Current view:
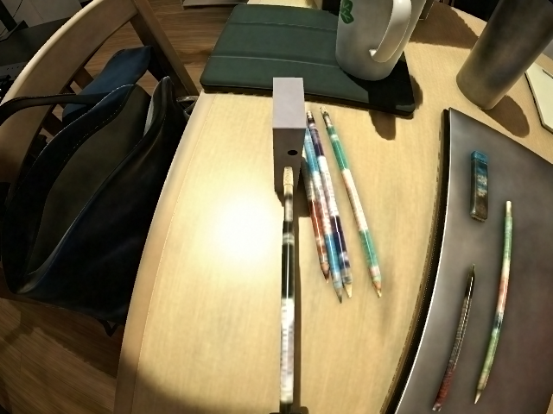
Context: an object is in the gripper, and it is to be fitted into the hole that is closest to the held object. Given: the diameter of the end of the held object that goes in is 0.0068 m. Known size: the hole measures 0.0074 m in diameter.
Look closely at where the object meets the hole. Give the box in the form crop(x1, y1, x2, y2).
crop(230, 120, 330, 220)
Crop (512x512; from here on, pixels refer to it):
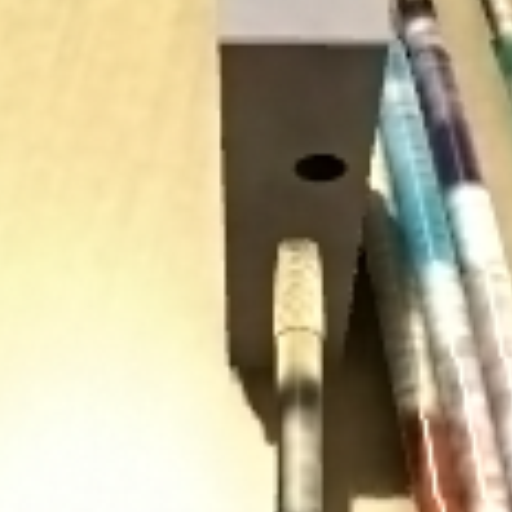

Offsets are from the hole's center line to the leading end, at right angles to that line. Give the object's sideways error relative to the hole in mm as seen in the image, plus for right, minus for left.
-3.2 mm

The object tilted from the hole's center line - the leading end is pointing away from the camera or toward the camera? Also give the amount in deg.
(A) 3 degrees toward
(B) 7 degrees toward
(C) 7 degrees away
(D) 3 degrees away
C

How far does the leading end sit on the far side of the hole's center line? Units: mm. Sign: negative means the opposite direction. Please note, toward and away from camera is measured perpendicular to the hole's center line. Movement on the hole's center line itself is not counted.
8.9

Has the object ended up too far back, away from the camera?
Yes

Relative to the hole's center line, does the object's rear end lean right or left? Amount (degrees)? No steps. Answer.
1 degree left
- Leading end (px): (298,246)
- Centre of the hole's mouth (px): (320,168)
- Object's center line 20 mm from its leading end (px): (298,371)
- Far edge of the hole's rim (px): (320,182)
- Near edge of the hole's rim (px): (320,154)
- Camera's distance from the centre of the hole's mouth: 19.5 cm
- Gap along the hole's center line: 7.3 mm
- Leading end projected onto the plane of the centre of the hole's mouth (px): (297,201)
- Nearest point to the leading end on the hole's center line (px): (321,215)
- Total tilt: 7 degrees
